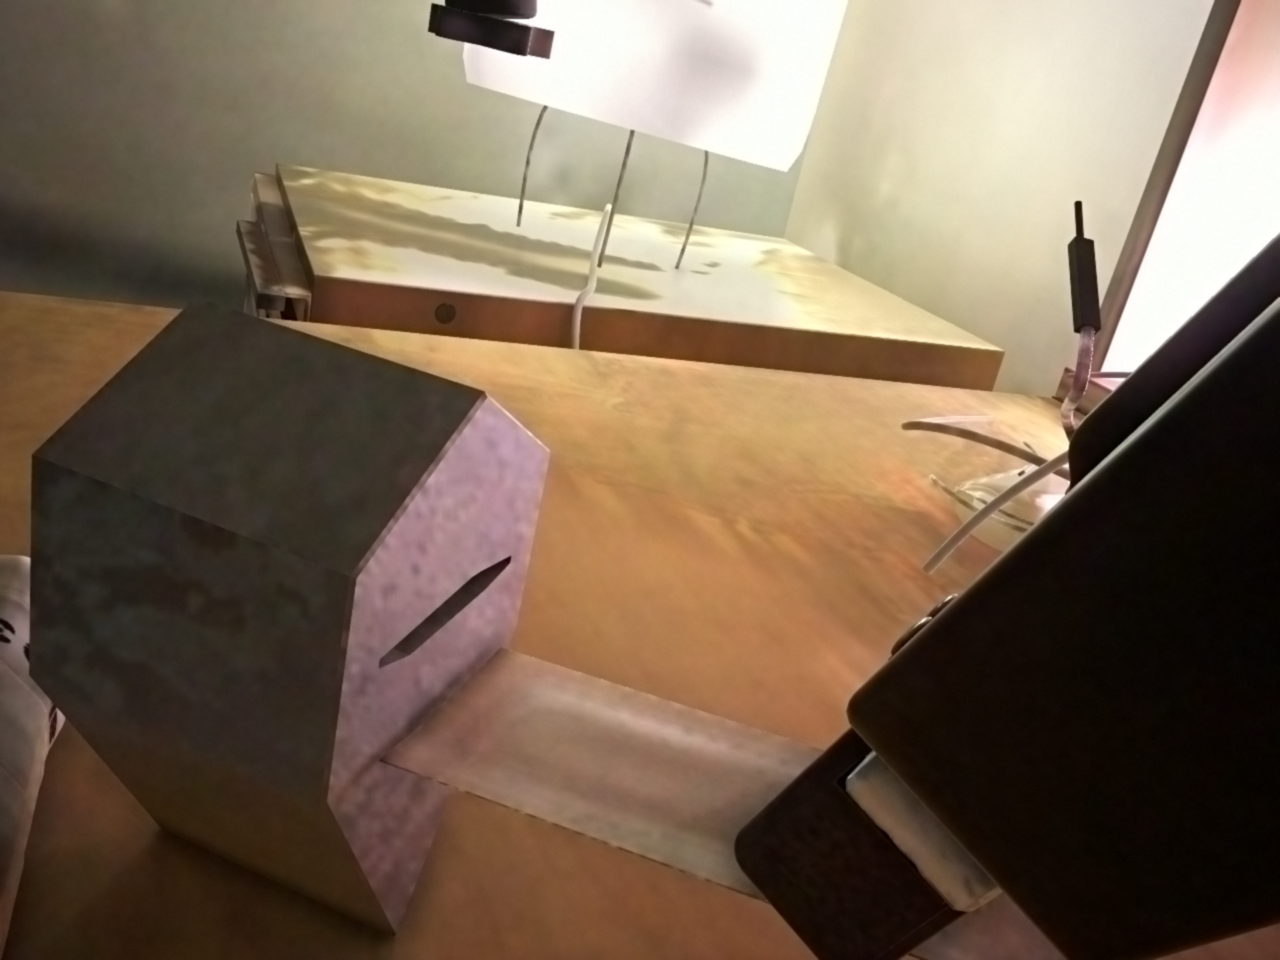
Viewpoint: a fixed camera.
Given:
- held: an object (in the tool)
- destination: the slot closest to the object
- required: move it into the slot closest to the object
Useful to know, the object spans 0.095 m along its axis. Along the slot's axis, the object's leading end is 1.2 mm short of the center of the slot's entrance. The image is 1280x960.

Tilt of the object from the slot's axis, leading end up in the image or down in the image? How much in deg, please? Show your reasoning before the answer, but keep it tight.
Leading end at [445, 700]
30 mm back along its center line: [626, 762]
If it were straight, that would be at [626, 773]
The difference has a component of 11.3 px up in the image
At about 7.09 px/mm, that's 11.3 / 7.09 = 1.6 mm
Its back end leans asin(1.6 / 30) = 3° that way, so its leading end points down in the image
Final answer: Down, 3°
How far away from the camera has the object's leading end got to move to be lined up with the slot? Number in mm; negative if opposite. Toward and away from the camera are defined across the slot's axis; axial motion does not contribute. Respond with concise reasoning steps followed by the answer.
Leading end at [445, 700], slot at [452, 606]
Gap along the axis ≈ 1.2 mm
Pushed straight in, it lands at [438, 697]
Its miss has a component of 22.7 px farther from the camera
Scale that way ≈ 2.32 px/mm
Offset = 22.7 / 2.32 = 9.8 mm
Final answer: -9.8
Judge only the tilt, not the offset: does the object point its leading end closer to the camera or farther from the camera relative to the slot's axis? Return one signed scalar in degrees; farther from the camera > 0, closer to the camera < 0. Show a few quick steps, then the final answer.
Leading end at [445, 700]
30 mm back along its center line: [626, 762]
If it were straight, that would be at [626, 773]
The difference has a component of 2.5 px closer to the camera
At about 1.18 px/mm, that's 2.5 / 1.18 = 2.1 mm
Its back end leans asin(2.1 / 30) = 4° that way, so its leading end points farther from the camera
Final answer: 4
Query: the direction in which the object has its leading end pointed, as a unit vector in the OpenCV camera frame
[-0.92, -0.24, 0.30]
